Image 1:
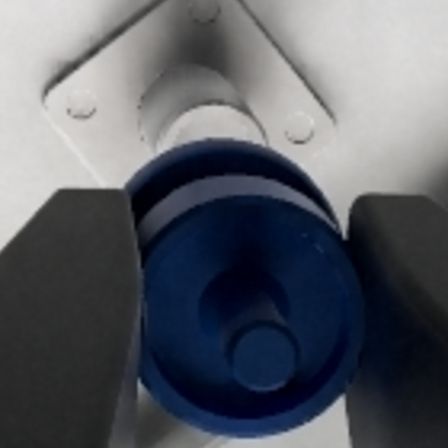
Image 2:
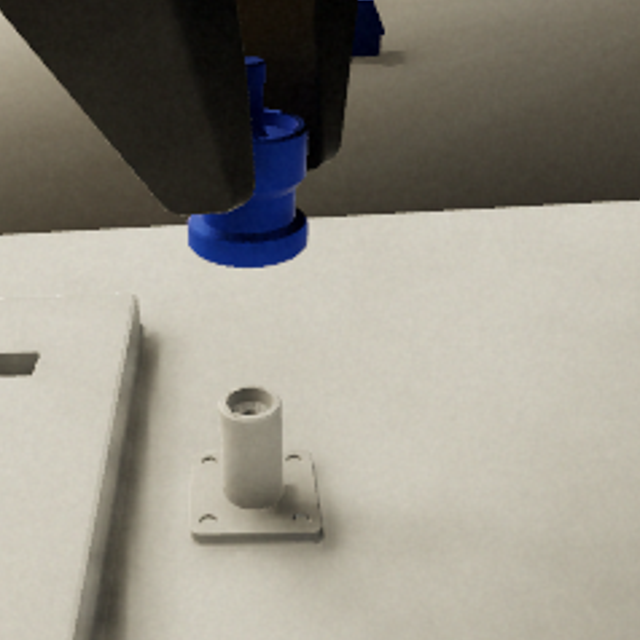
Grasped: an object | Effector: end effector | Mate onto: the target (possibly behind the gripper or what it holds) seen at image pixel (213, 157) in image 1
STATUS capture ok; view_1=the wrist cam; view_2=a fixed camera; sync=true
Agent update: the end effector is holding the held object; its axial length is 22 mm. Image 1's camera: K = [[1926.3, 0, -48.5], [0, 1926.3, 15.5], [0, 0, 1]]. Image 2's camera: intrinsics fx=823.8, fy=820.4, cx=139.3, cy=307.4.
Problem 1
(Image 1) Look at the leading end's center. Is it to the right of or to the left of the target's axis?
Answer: Left
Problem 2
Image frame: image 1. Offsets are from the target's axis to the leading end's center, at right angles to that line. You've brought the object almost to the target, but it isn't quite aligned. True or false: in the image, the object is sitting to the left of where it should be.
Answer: True
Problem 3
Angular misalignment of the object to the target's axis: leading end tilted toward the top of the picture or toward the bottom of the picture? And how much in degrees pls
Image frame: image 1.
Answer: Down, 2°
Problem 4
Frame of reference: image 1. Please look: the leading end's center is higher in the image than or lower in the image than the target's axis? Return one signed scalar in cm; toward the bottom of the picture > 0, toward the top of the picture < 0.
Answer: 0.13
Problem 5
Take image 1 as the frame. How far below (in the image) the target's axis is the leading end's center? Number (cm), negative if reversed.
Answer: 0.13
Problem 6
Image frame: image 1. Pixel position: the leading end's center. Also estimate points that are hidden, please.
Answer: [219, 254]
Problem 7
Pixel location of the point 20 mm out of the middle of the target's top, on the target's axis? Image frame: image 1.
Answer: [252, 226]
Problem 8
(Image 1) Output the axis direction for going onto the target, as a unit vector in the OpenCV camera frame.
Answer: [0.01, -0.14, 0.99]
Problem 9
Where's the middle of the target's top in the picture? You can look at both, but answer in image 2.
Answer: [249, 401]
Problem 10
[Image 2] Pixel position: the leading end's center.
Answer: [247, 243]
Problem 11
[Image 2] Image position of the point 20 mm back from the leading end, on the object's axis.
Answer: [248, 79]
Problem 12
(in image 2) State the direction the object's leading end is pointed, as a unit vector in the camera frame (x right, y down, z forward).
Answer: [0.05, 0.88, 0.48]
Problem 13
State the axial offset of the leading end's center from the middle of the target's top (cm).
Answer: 2.17 cm
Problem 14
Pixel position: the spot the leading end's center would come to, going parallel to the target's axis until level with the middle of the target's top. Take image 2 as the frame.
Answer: [252, 390]
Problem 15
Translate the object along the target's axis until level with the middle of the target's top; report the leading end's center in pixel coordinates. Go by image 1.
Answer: [181, 174]
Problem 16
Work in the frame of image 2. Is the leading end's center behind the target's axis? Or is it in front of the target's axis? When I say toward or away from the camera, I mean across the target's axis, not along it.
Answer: Behind
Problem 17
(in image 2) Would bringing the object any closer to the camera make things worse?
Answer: No
